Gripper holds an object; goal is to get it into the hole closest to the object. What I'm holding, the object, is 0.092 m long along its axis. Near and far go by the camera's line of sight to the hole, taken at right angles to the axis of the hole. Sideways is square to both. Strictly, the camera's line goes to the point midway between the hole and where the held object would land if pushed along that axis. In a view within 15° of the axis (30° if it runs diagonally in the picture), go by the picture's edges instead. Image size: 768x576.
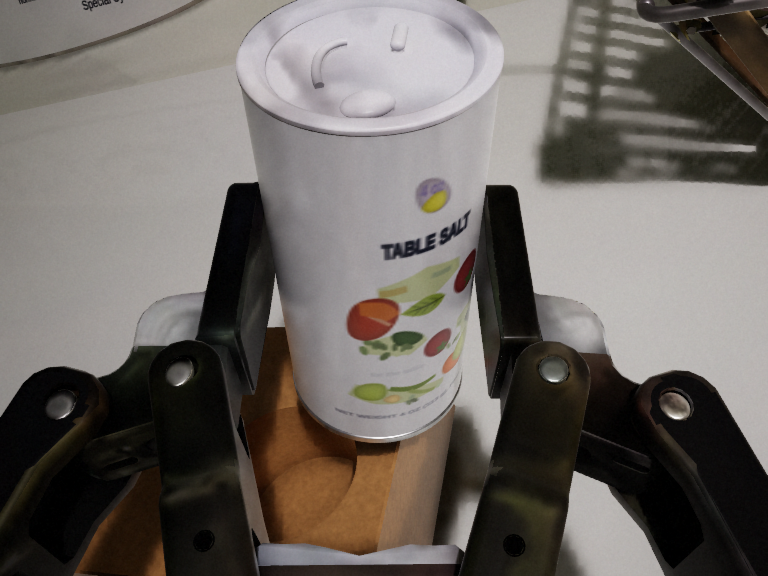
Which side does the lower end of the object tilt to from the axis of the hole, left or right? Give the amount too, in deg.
Left, 11 deg
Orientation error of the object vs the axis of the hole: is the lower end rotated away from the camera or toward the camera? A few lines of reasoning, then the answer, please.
Lower end at (377, 371)
50 mm back along its center line: (373, 229)
If it were straight, that would be at (310, 223)
The difference has a component of 29.6 px toward the camera
At about 3.16 px/mm, that's 29.6 / 3.16 = 9.4 mm
Its tail end leans asin(9.4 / 50) = 11° that way, so its lower end points away from the camera
=> Away
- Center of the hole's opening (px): (282, 469)
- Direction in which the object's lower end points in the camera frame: [0.01, 0.64, 0.77]
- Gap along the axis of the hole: 26.9 mm
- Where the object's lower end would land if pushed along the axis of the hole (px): (404, 430)
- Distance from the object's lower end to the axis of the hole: 35.5 mm
